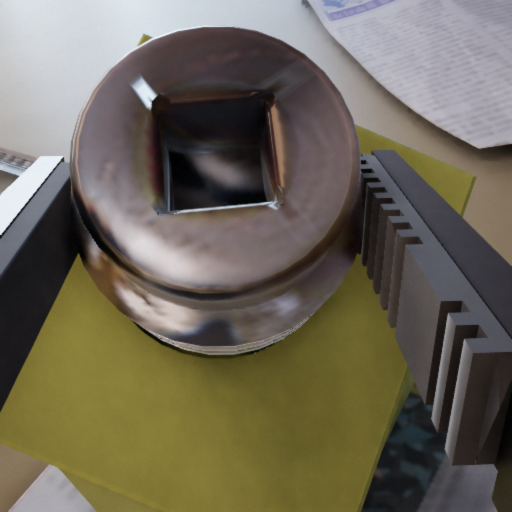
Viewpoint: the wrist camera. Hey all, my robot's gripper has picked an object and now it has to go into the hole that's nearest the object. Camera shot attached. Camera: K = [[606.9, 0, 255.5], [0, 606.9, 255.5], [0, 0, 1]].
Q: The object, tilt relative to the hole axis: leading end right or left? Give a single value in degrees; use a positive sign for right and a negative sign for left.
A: 3.5
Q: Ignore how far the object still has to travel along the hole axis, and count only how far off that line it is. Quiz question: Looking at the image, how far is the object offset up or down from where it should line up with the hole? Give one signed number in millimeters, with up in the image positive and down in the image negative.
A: -1 mm
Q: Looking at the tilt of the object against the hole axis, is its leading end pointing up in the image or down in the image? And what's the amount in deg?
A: Down, 1.5 degrees
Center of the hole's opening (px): (219, 240)
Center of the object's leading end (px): (222, 233)
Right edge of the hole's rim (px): (334, 243)
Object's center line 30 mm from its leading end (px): (217, 175)
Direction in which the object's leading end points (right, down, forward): [-0.03, 0.22, 0.98]
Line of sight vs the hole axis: 12.7 degrees
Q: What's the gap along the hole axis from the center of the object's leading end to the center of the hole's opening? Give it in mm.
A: Hard to tell when looking along the axis: roughly 3 to 15 mm. A look from the side would settle it.
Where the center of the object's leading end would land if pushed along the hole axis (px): (220, 244)
